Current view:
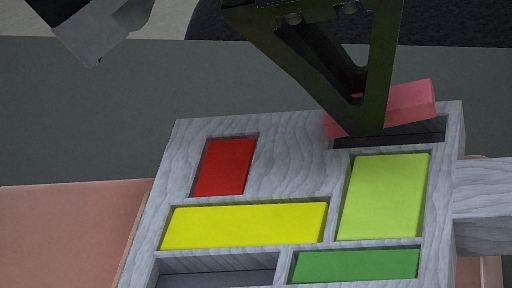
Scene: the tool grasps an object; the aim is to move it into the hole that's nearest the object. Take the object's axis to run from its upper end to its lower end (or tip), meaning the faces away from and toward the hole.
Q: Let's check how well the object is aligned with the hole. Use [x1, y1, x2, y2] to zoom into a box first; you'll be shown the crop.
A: [242, 0, 512, 270]
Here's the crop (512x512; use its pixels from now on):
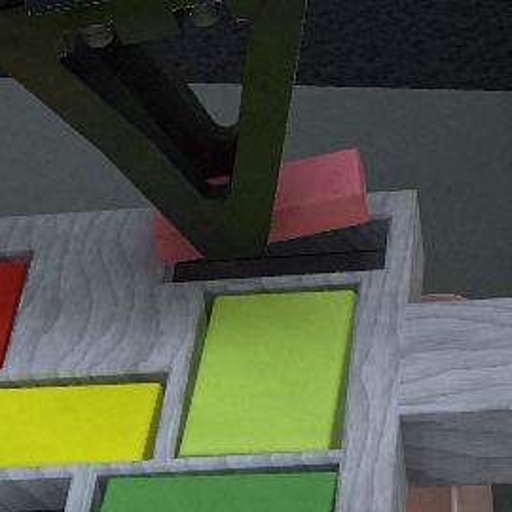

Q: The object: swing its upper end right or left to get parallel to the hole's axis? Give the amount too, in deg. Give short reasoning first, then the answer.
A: Lower end at (264, 222)
10 mm back along its center line: (253, 180)
If it were straight, that would be at (258, 179)
The difference has a component of 5.4 px left
At about 4.93 px/mm, that's 5.4 / 4.93 = 1.1 mm
Its upper end leans asin(1.1 / 10) = 6° that way, so its lower end points right
So: right, 6 deg

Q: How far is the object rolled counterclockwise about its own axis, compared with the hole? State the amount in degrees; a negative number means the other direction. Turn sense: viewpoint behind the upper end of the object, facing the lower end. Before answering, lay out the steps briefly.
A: Across its lower end, its midline runs from (162, 243) to (367, 200)
Matched to the hole, that would run from (162, 238) to (367, 205)
So it's rolled about 6° counterclockwise
So: 6

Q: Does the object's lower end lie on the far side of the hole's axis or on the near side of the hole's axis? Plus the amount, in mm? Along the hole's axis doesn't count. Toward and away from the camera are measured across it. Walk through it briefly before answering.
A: Lower end at (264, 222), hole at (275, 248)
Gap along the axis ≈ 3.5 mm
Pushed straight in, it lands at (266, 236)
Its miss has a component of 12.5 px to the far side
Scale that way ≈ 2.4 px/mm
Offset = 12.5 / 2.4 = 5.2 mm
So: far side, 5.2 mm

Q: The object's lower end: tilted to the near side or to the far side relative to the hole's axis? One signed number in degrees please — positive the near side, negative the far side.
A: -1

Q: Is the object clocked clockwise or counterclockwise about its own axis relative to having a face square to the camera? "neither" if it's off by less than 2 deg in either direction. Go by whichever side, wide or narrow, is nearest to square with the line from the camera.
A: clockwise
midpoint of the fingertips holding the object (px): (238, 223)
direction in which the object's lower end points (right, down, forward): [0.26, 0.83, 0.49]
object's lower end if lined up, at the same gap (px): (273, 233)
